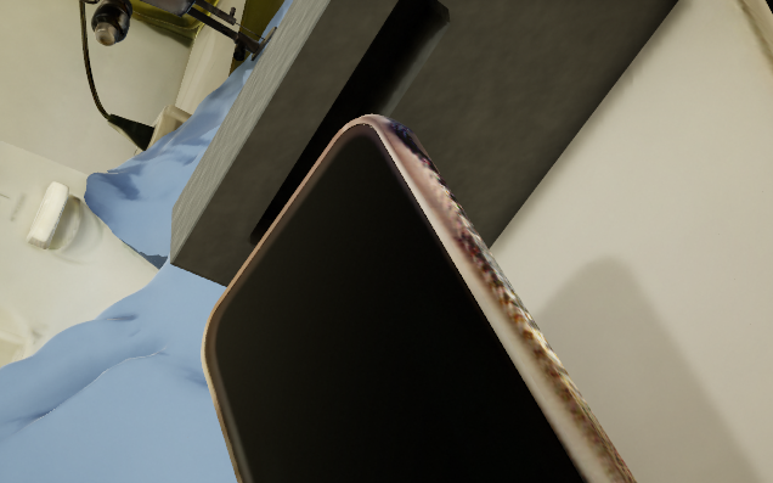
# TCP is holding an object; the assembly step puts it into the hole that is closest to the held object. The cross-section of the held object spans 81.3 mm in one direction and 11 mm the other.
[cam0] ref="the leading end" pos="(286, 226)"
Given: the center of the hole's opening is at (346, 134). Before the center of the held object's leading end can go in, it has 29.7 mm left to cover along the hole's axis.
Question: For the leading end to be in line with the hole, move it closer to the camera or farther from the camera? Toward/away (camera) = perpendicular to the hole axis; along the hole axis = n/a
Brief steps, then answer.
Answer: Leading end at (286, 226), hole at (346, 134)
Gap along the axis ≈ 29.7 mm
Pushed straight in, it lands at (274, 175)
Its miss has a component of 17.2 px farther from the camera
Scale that way ≈ 3.33 px/mm
Offset = 17.2 / 3.33 = 5.2 mm
Final answer: closer
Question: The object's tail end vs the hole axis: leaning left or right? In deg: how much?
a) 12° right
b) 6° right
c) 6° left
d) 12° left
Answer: b
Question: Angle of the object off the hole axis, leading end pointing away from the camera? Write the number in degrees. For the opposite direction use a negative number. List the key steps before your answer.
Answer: If it were straight, the object would be seen about 29° from end-on
It's seen about 45° from end-on
Its tail end leans 45 - 29 = 16° farther from the camera, so its leading end points closer to the camera
Final answer: -16
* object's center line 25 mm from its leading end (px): (317, 299)
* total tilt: 17°
